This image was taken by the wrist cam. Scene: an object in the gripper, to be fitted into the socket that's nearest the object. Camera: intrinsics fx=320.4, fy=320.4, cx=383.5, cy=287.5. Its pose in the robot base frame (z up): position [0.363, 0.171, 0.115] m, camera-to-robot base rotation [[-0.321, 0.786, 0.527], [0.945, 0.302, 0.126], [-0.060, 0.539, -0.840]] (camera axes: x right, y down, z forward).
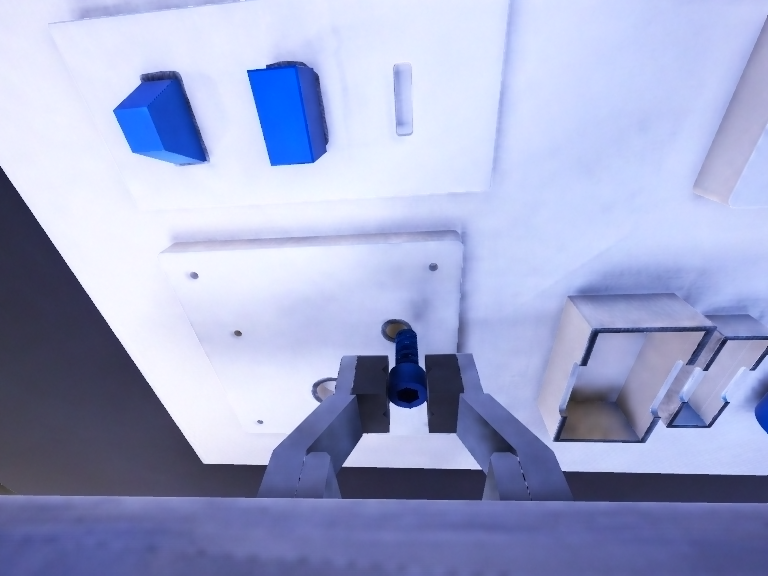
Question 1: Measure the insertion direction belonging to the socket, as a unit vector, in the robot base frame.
[0.00, 0.00, -1.00]
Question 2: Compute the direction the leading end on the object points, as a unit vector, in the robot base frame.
[0.02, -0.01, -1.00]
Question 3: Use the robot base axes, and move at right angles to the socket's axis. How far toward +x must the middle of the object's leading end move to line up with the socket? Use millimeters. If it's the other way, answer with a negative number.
5.0
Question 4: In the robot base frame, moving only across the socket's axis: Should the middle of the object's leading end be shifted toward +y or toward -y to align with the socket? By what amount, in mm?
-y, 2.1 mm
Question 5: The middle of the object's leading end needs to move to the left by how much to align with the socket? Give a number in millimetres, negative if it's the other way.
3.6
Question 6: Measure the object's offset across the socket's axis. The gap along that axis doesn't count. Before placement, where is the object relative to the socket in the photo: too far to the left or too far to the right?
It's too far to the right.
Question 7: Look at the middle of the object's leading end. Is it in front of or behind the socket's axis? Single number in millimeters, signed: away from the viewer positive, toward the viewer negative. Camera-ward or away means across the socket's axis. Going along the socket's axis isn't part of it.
-4.0
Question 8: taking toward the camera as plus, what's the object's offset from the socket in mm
+4.0 mm
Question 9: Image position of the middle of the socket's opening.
(397, 331)
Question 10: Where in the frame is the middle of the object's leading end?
(406, 335)
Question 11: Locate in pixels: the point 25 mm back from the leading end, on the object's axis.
(407, 388)
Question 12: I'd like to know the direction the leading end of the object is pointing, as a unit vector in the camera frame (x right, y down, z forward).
[0.04, -0.53, 0.85]
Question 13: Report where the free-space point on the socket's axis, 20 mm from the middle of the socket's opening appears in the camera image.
(395, 368)
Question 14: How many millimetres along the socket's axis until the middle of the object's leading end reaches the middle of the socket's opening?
7.1 mm
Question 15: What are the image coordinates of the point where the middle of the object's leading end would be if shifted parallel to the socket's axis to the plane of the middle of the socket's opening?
(406, 324)
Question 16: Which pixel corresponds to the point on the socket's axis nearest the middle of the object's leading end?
(396, 343)
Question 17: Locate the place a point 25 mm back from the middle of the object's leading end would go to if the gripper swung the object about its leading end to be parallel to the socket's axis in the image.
(406, 388)
